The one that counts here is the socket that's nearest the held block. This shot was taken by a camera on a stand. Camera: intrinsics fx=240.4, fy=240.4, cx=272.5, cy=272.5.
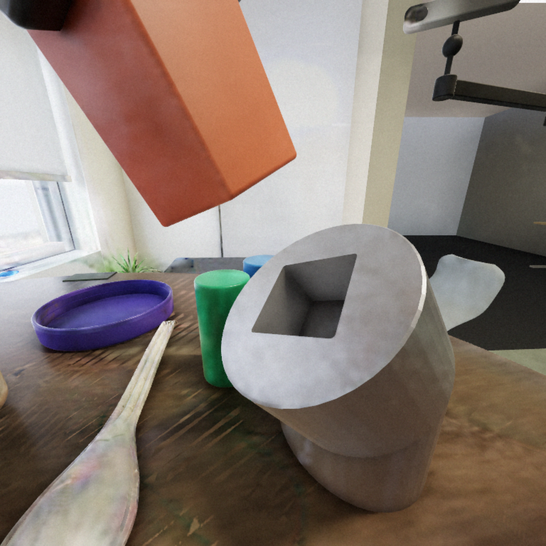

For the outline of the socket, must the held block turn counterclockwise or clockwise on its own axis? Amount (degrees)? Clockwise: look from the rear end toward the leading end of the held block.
counterclockwise, 1 degree

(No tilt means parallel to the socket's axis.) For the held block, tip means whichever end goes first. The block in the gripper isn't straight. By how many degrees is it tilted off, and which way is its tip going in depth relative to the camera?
6°, tip toward the camera

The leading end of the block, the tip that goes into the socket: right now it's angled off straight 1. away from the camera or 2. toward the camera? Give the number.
2

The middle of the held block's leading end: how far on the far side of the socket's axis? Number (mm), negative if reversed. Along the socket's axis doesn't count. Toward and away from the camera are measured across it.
+2.6

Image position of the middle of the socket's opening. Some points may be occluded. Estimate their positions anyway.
(302, 293)

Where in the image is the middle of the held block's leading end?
(230, 193)

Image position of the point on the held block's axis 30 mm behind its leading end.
(161, 63)

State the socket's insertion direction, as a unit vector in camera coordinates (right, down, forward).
[0.55, 0.67, 0.50]

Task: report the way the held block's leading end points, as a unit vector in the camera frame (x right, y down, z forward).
[0.43, 0.81, 0.41]

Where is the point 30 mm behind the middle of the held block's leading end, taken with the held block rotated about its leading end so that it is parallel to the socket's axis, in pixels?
(137, 71)

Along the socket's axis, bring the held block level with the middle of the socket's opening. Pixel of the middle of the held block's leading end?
(303, 287)
